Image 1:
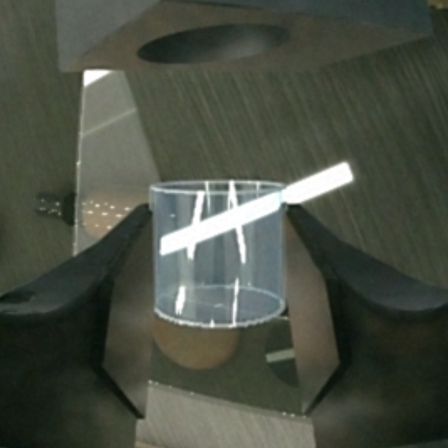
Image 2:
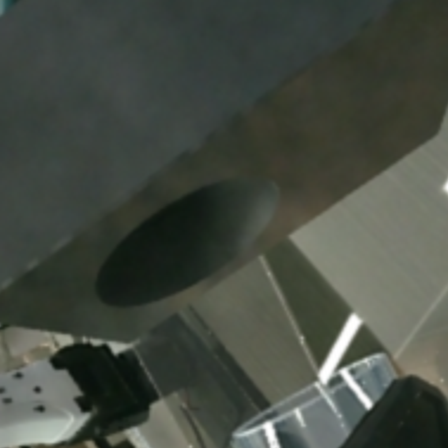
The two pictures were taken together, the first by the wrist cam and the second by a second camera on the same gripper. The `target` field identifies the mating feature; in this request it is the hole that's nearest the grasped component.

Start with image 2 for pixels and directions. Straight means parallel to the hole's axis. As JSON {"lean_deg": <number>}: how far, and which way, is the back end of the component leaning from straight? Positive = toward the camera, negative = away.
{"lean_deg": -6}
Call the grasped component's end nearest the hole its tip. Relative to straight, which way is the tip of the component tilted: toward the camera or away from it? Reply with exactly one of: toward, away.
toward
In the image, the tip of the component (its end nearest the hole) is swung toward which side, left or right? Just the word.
right
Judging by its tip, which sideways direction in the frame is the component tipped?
Right
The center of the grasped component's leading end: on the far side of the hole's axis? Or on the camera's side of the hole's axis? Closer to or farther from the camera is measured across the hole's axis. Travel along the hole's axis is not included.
far side
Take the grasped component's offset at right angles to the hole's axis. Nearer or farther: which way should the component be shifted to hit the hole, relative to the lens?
Nearer
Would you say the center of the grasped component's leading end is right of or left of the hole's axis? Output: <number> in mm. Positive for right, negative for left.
+4
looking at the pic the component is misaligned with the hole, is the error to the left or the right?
to the right
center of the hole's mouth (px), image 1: x=214, y=46
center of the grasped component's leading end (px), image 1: x=218, y=185
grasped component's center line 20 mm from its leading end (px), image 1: x=218, y=255
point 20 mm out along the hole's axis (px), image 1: x=224, y=121
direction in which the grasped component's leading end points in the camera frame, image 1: [0.00, -1.00, 0.01]
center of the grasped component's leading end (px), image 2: x=307, y=392
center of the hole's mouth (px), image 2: x=191, y=248
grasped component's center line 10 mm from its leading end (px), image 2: x=328, y=431
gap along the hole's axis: 37 mm
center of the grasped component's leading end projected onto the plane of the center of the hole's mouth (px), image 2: x=218, y=252
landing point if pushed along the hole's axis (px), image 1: x=202, y=55
